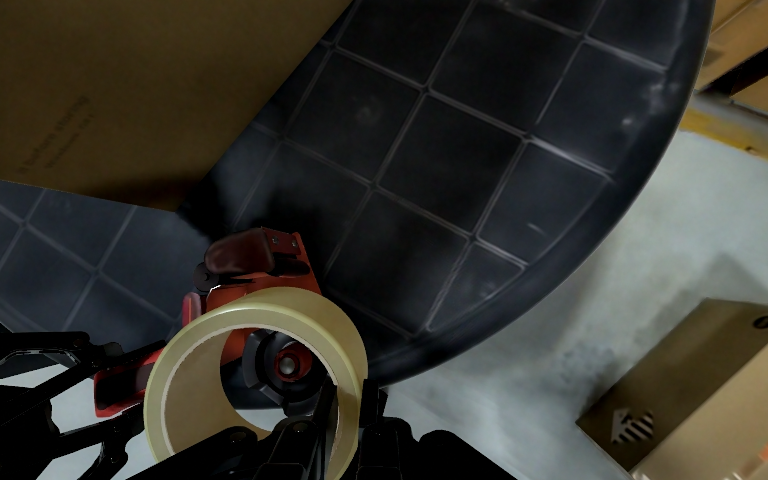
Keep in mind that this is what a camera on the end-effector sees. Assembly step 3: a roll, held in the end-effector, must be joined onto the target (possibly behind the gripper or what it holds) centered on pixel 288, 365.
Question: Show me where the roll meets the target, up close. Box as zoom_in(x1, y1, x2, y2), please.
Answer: zoom_in(140, 200, 420, 480)
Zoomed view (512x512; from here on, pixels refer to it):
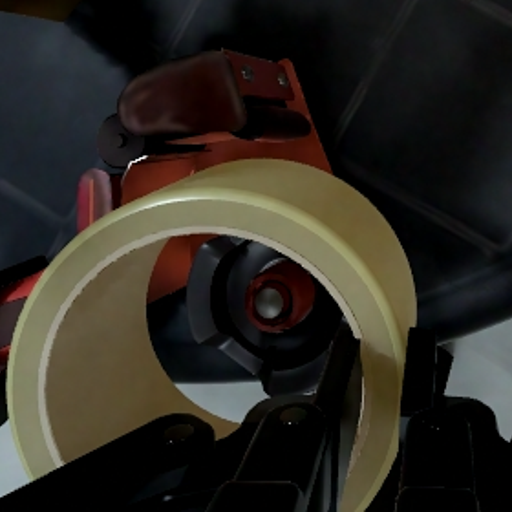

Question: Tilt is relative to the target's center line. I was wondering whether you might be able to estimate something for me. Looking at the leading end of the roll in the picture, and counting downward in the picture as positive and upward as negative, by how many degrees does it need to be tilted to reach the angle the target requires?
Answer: +6°

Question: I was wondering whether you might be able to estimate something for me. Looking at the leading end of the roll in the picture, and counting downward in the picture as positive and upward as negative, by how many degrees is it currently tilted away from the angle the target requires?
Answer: -6°

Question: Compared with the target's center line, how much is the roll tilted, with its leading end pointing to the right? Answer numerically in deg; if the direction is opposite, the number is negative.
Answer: -7

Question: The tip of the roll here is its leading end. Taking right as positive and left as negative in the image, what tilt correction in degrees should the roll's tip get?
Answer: 7°

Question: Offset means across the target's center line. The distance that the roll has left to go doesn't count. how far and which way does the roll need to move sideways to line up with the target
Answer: 10.8 mm left

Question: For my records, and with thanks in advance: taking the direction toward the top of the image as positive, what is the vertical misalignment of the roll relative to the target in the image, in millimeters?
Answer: +7.6 mm

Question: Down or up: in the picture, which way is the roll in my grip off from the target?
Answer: up

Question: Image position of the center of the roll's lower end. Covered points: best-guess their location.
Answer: [264, 308]

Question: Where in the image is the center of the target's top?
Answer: [272, 302]

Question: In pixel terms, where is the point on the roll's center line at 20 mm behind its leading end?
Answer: [244, 336]

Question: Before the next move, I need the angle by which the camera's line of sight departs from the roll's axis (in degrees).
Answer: 27 degrees

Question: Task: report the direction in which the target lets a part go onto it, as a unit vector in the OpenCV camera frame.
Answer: [0.12, 0.09, 0.99]

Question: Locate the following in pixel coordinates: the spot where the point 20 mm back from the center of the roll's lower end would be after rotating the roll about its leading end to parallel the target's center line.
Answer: [236, 329]

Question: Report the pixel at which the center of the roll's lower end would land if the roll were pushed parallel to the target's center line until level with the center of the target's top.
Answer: [300, 282]

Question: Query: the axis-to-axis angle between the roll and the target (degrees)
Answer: 9 degrees
